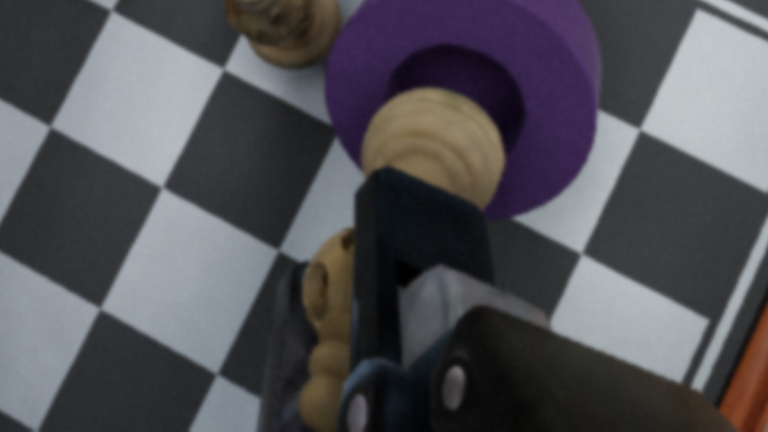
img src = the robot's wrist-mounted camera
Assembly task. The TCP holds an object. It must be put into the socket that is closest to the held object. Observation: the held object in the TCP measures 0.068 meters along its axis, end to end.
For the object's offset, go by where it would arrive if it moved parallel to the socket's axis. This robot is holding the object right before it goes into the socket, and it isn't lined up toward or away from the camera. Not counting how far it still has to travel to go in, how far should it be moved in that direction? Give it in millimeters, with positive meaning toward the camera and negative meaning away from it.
+3 mm
